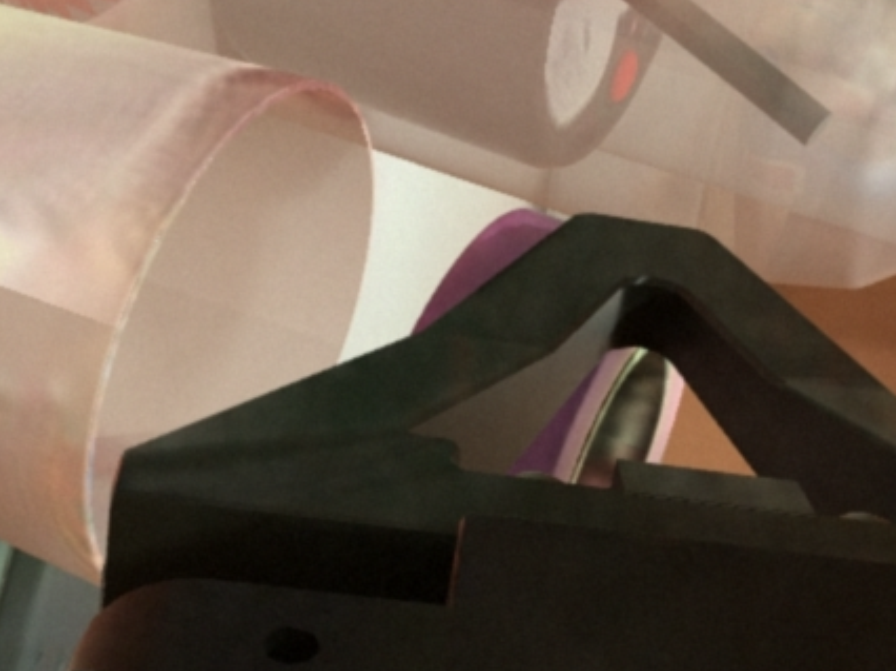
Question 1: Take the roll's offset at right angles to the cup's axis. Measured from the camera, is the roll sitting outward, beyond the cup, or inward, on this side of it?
Inward
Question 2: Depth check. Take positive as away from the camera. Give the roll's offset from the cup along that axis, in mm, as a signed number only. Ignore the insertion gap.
-2.3
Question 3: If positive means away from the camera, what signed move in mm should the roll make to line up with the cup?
+2.3 mm
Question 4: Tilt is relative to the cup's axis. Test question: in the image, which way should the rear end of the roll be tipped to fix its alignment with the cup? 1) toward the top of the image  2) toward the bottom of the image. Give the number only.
1
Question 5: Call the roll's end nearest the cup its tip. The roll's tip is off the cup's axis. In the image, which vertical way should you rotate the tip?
Down
